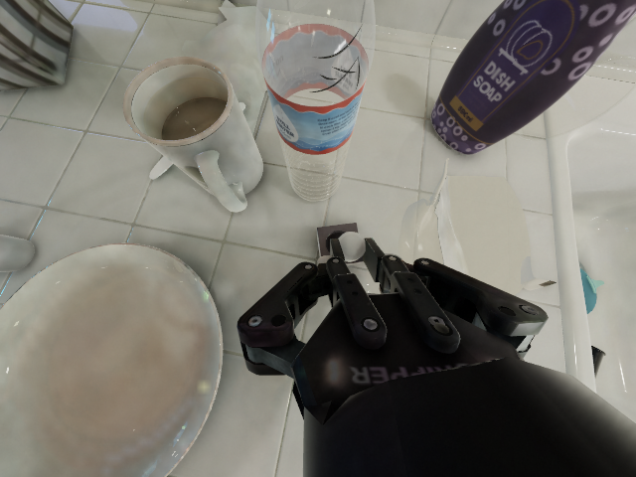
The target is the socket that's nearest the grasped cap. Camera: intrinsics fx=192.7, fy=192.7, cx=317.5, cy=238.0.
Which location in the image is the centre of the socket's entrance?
[338, 243]

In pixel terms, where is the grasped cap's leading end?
[348, 247]

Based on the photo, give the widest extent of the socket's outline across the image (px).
26

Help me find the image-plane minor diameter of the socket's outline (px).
25

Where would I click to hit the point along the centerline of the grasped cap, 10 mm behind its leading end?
[351, 245]

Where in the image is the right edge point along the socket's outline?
[351, 243]

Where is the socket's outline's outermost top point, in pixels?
[338, 230]

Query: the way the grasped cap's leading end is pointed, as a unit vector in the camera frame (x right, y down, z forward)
[-0.03, 0.20, 0.98]

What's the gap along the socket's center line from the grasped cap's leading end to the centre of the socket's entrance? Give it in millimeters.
Can't tell exactly from nearly end-on: probably 5 to 26 mm. A look from the side would help.

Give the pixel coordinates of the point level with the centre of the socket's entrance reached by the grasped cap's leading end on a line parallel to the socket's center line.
[345, 251]

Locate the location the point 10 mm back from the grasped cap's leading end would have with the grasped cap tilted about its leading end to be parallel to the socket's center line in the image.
[350, 245]

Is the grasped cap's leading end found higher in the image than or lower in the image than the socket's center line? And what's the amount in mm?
8.1 mm lower

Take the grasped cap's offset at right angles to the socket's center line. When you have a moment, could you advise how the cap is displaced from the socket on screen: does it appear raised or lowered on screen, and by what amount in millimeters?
Lowered, 8.1 mm
